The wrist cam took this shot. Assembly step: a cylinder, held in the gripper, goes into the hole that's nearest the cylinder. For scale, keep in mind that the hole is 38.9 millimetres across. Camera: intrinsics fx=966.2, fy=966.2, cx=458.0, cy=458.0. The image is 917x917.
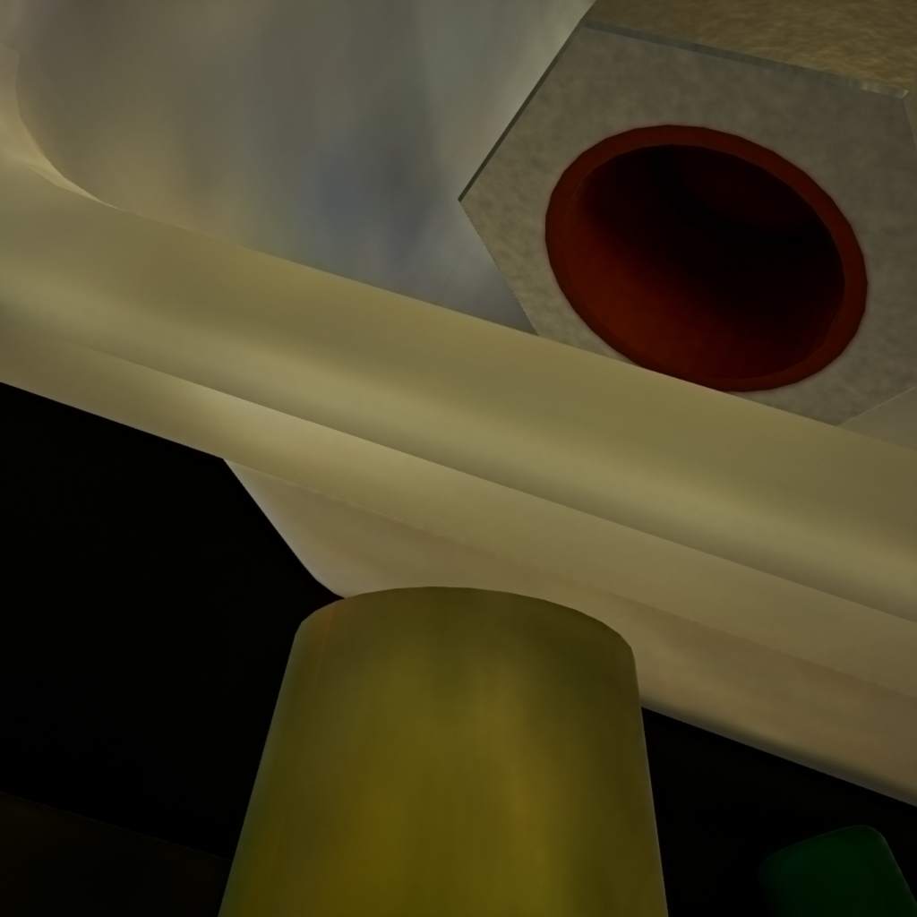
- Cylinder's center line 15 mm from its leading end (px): [452, 823]
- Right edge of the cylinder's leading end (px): [627, 681]
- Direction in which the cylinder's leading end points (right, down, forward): [0.07, -0.84, 0.54]
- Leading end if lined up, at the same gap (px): [465, 686]
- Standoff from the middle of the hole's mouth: 66 mm
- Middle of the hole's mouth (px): [694, 272]
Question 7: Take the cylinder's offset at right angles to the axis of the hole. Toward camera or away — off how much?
6 mm toward the camera.
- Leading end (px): [463, 659]
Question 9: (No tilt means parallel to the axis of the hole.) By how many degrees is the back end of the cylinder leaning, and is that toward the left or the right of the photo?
24°, toward the right.
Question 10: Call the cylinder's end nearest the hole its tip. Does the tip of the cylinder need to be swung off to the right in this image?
Yes.
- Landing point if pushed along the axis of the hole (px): [702, 235]
